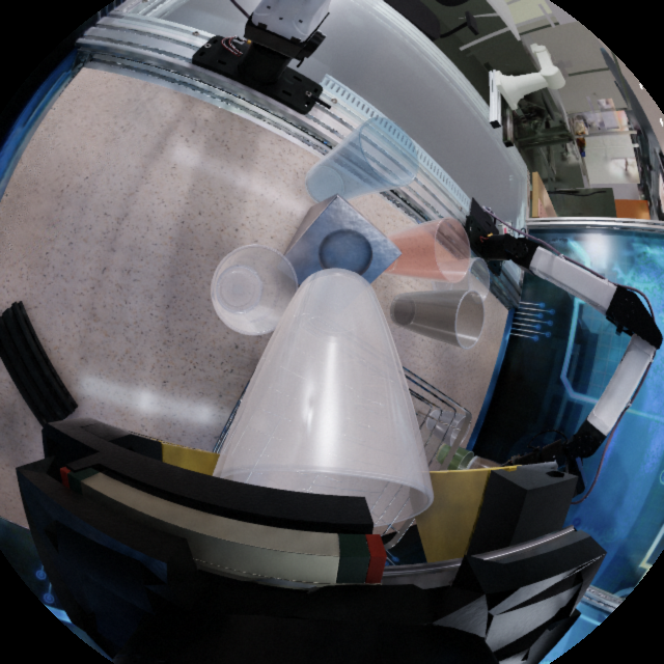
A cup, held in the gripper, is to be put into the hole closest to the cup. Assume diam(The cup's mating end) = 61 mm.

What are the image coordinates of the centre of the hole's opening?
x=345, y=255

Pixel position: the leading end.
x=335, y=304

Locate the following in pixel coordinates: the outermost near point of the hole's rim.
x=345, y=228

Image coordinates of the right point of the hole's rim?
x=372, y=256

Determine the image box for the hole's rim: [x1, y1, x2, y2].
[317, 229, 372, 280]

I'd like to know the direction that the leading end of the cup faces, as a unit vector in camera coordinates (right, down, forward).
[0.05, -0.62, 0.78]

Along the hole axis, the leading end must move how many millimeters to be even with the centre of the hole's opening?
Hard to tell at this size: roughly 112 to 145 mm. A closer look would settle it.

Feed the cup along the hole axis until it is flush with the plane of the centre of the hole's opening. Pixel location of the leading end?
x=338, y=250

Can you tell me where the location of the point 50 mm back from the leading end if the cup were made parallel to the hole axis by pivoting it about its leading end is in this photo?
x=333, y=346

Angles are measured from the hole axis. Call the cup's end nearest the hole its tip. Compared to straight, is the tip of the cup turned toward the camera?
Yes

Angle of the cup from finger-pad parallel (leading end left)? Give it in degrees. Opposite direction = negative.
1

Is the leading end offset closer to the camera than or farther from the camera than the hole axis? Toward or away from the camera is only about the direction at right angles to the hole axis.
closer

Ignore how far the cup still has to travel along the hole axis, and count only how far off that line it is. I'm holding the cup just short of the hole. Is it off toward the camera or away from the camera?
It's off toward the camera.
